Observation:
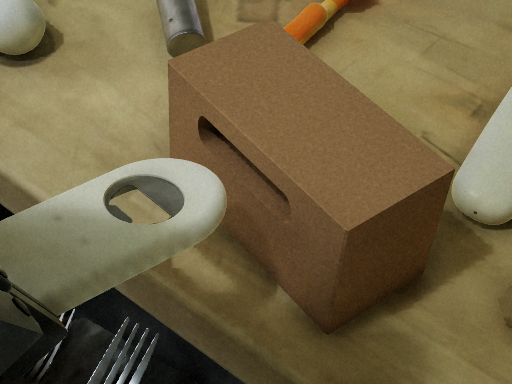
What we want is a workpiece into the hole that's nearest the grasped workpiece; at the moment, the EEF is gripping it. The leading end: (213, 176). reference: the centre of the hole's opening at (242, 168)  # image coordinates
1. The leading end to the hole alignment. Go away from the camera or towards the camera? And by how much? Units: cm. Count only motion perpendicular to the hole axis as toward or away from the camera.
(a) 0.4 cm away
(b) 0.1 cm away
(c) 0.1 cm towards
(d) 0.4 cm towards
b
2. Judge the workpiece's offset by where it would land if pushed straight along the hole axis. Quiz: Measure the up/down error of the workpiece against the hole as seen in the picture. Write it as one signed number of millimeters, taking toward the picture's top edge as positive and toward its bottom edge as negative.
+2 mm
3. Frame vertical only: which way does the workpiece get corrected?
Toward the bottom
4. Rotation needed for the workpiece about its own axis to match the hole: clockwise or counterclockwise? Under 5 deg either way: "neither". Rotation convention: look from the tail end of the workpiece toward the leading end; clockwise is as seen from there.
clockwise
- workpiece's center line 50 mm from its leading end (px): (87, 239)
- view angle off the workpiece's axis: 65 deg
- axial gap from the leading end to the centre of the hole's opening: 1.2 cm
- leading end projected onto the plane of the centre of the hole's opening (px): (241, 162)
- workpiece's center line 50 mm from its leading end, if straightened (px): (87, 239)
